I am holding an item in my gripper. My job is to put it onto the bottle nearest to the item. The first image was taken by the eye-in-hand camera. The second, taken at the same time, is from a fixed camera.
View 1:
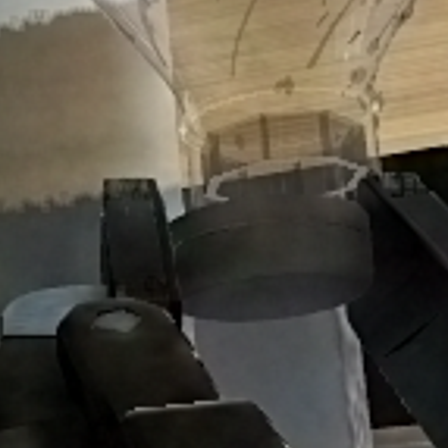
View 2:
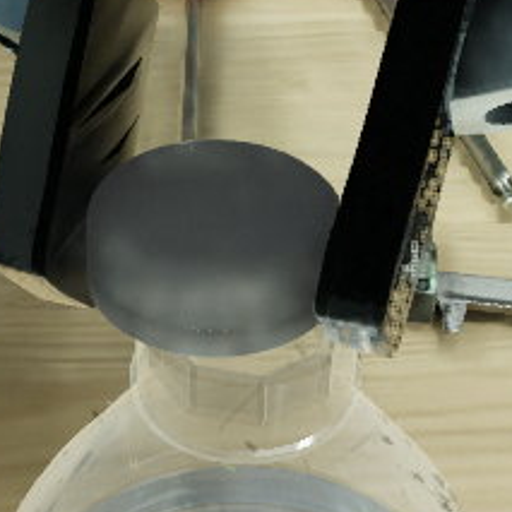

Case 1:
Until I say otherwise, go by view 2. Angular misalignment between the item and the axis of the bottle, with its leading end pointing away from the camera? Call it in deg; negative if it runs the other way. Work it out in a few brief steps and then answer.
If it were straight, the item would be seen about 50° from end-on
It's seen about 52° from end-on
Its back end leans 52 - 50 = 2° away from the camera, so its leading end points toward the camera
Final answer: -2
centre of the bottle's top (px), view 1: (284, 183)
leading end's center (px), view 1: (261, 227)
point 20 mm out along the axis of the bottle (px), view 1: (300, 337)
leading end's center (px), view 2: (215, 275)
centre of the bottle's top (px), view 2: (247, 316)
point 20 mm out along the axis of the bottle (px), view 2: (251, 161)
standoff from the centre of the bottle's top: 5.4 mm
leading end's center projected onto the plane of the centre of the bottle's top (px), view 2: (215, 314)
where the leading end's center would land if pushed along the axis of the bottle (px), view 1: (257, 186)

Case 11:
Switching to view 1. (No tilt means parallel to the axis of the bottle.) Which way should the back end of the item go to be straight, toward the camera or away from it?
Away from the camera, by 2°.
